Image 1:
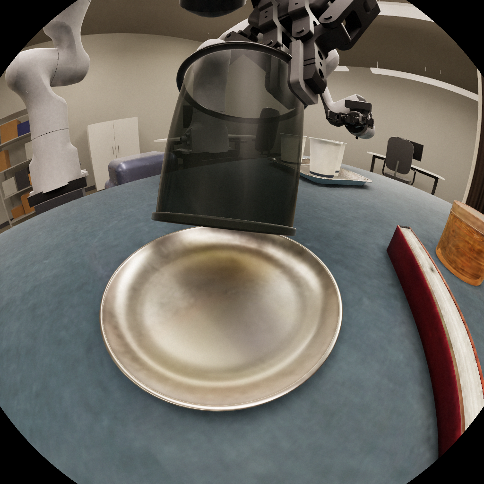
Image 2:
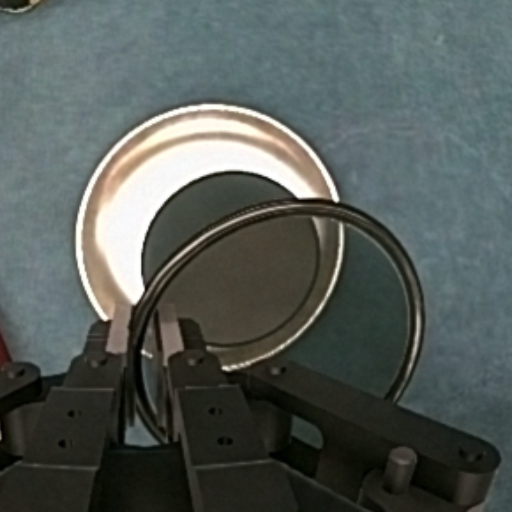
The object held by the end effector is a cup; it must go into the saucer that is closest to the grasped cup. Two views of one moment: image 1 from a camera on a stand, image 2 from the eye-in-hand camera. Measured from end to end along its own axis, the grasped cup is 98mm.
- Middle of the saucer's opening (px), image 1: (217, 280)
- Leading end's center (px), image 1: (223, 227)
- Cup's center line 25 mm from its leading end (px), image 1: (228, 185)
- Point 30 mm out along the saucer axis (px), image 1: (215, 234)
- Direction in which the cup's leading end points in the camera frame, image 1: [-0.12, 0.99, 0.08]
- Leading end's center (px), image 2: (231, 261)
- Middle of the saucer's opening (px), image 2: (206, 232)
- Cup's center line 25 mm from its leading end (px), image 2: (242, 278)
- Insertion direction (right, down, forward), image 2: [0.26, 0.15, 0.95]
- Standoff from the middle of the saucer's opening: 22 mm
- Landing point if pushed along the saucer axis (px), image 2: (234, 265)
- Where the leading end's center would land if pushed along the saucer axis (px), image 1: (224, 257)

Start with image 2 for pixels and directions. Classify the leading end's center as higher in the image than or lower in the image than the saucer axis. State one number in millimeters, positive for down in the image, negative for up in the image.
17

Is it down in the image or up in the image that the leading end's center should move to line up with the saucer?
Up

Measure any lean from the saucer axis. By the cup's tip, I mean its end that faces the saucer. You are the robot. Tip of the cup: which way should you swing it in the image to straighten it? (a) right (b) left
a

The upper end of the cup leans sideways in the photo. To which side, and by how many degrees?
Right, 14°

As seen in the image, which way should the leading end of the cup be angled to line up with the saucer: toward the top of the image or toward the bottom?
bottom

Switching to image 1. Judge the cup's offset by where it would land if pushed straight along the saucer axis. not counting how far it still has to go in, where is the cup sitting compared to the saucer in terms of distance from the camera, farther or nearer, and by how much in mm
farther, 22 mm

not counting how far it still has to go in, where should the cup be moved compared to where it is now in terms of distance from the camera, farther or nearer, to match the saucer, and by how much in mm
nearer, 22 mm

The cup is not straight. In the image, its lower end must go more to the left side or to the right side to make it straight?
right

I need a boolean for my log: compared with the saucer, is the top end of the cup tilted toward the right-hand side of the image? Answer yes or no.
yes
